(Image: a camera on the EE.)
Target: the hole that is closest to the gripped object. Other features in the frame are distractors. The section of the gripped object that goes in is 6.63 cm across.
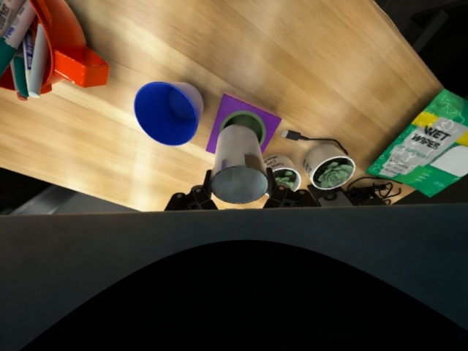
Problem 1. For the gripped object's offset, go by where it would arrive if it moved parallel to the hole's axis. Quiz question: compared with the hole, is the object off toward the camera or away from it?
Away from it

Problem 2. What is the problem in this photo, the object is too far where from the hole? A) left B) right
A

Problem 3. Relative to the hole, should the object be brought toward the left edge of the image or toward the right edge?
It should be brought toward the right edge.

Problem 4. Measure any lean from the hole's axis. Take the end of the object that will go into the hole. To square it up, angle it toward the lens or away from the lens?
Away from the lens

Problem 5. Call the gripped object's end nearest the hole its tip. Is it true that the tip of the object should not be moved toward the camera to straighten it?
Yes

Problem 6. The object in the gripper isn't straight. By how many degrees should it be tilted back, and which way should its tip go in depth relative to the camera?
9.7°, tip away from the camera
